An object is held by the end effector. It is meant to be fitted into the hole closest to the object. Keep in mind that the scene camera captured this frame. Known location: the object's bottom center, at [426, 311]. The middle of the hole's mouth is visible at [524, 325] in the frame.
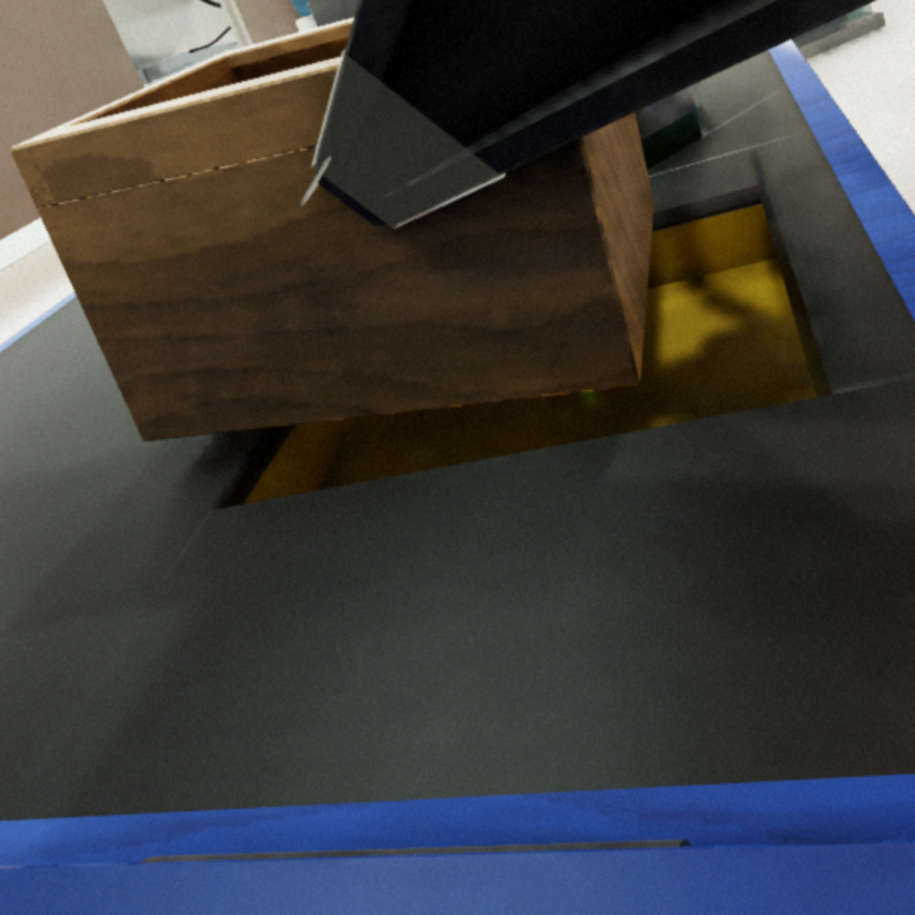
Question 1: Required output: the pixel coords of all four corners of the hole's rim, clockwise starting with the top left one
[366, 290], [763, 184], [827, 392], [215, 507]
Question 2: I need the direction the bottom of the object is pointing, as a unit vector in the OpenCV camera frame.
[0.27, 0.91, 0.33]
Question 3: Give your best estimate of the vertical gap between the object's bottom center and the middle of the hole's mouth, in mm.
3
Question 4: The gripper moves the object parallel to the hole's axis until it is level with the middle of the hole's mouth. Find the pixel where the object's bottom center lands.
[434, 329]
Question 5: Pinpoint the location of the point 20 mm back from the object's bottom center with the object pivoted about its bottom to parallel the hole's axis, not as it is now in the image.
[363, 160]
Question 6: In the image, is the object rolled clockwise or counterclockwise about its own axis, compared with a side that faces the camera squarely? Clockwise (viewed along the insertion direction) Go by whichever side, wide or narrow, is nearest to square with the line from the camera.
Clockwise
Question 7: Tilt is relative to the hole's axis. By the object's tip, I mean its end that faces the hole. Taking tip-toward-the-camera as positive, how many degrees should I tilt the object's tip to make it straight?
2.2 degrees
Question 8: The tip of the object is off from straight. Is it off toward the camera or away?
away
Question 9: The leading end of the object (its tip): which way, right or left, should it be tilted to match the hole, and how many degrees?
Right, 4.8°
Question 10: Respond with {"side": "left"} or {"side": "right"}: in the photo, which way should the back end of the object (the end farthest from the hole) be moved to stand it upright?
{"side": "left"}
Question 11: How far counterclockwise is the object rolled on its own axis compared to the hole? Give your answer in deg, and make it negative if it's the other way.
-1.0
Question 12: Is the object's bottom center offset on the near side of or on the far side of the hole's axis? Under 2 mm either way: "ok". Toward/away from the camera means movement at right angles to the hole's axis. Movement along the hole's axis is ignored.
Far side
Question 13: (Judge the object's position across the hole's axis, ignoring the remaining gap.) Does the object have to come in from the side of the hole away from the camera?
Yes
